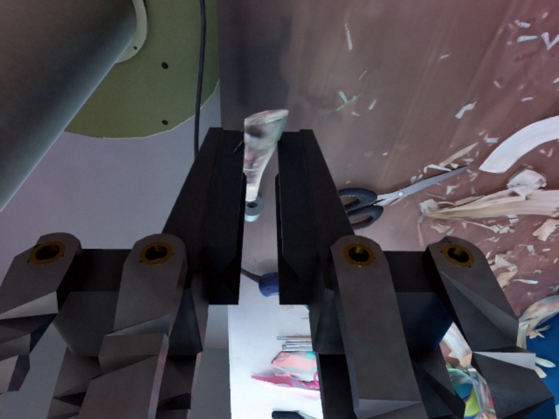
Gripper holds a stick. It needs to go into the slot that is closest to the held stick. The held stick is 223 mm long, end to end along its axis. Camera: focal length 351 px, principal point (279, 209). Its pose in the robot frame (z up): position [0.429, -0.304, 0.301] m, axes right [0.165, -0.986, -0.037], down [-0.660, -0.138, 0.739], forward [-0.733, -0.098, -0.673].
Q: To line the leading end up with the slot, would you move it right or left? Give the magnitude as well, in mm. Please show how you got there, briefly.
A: Leading end at (250, 199), slot at (252, 205)
Gap along the axis ≈ 16.2 mm
Pushed straight in, it lands at (249, 202)
Its miss has a component of 2.4 px left
Scale that way ≈ 1.08 px/mm
Offset = 2.4 / 1.08 = 2.2 mm
Answer: 2.2 mm right
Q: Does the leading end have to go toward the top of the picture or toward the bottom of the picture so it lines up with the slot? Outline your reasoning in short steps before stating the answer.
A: Leading end at (250, 199), slot at (252, 205)
Gap along the axis ≈ 16.2 mm
Pushed straight in, it lands at (249, 202)
Its miss has a component of 3.0 px toward the top of the picture
Scale that way ≈ 1.07 px/mm
Offset = 3.0 / 1.07 = 2.8 mm
Answer: Down
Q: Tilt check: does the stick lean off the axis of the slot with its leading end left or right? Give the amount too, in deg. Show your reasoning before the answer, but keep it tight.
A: Leading end at (250, 199)
50 mm back along its center line: (251, 192)
If it were straight, that would be at (252, 188)
The difference has a component of 0.9 px left
At about 1.36 px/mm, that's 0.9 / 1.36 = 0.7 mm
Its rear end leans asin(0.7 / 50) = 1° that way, so its leading end points right
Answer: 1° right
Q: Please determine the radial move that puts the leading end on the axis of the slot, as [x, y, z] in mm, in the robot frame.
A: [-1.4, -2.5, 2.1]
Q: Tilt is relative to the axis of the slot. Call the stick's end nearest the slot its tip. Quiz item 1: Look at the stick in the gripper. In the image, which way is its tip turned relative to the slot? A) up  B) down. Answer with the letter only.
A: A
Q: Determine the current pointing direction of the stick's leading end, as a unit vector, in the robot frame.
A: [-0.79, 0.00, -0.62]
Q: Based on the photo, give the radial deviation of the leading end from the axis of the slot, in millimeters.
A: 3.6
